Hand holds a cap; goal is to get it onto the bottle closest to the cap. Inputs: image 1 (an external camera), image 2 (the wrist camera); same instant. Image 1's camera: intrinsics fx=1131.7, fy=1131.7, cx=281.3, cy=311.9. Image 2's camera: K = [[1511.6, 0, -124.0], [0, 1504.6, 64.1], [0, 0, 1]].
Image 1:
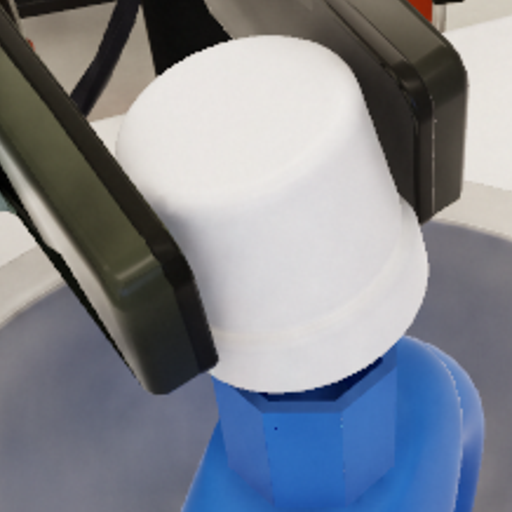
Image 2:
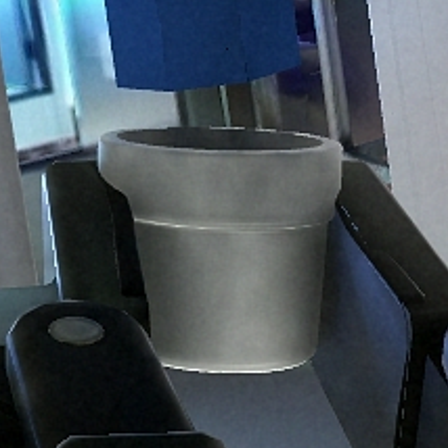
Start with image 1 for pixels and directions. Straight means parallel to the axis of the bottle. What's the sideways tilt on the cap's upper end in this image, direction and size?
Left, 12°
